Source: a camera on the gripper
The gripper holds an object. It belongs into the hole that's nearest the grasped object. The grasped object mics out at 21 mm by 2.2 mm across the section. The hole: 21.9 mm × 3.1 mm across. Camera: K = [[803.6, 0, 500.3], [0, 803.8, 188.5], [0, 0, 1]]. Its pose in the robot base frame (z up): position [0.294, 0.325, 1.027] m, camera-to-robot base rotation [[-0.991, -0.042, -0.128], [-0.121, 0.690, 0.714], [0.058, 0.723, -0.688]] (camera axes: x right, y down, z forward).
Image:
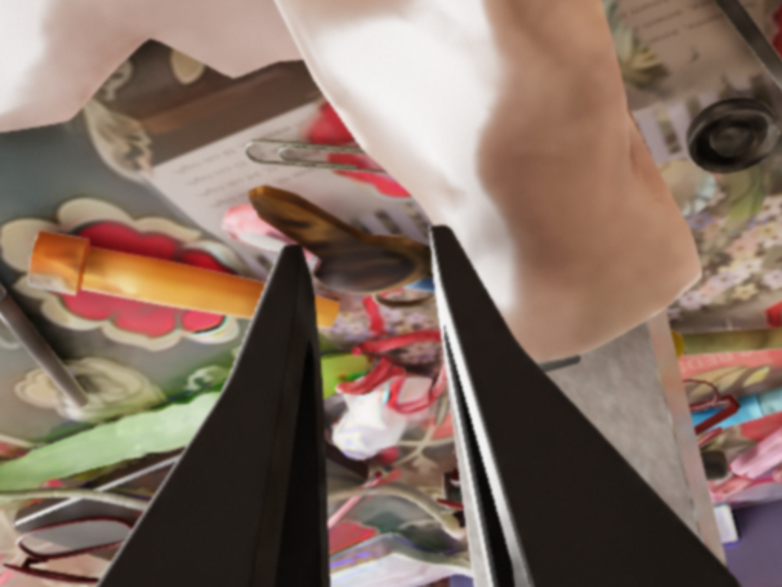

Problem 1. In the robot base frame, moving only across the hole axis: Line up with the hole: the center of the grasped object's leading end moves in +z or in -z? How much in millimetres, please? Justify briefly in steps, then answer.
Move right ≈ 4.3 mm, along [-0.88, -0.45, 0.17]
Move down in the image ≈ 2.3 mm, along [0.02, 0.33, 0.94]
z: 4.3 × 0.17 + 2.3 × 0.94 = 2.9 mm
Answer: +z, 2.9 mm
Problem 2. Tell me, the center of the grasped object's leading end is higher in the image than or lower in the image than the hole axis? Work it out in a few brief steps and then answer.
Leading end at (430, 301), hole at (539, 367)
Gap along the axis ≈ 54.9 mm
Pushed straight in, it lands at (523, 359)
Its miss has a component of 9.0 px up in the image
Scale that way ≈ 3.95 px/mm
Offset = 9.0 / 3.95 = 2.3 mm
Answer: higher
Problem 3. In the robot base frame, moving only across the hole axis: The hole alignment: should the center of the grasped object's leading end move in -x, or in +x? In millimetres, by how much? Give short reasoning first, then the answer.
Move right ≈ 4.3 mm, along [-0.88, -0.45, 0.17]
Move down in the image ≈ 2.3 mm, along [0.02, 0.33, 0.94]
x: 4.3 × -0.88 + 2.3 × 0.02 = -3.7 mm
Answer: -x, 3.7 mm
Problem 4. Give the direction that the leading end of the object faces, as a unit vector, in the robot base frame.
[-0.49, 0.83, -0.28]
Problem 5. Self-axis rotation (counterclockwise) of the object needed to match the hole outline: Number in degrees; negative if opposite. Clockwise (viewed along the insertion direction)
-1
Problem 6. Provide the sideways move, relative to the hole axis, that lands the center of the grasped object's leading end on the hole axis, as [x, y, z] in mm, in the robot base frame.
[-3.7, -1.2, 2.9]
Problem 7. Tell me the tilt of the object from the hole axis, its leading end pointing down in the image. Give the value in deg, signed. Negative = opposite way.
0
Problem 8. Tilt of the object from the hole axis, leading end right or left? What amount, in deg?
right, 1°
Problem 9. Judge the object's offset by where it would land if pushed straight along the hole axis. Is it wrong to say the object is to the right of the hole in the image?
Yes
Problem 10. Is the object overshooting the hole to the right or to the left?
left
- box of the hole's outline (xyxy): [498, 352, 581, 382]
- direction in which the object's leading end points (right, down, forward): [0.37, 0.39, 0.85]
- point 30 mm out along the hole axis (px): (496, 339)
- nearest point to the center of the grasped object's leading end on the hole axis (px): (450, 310)
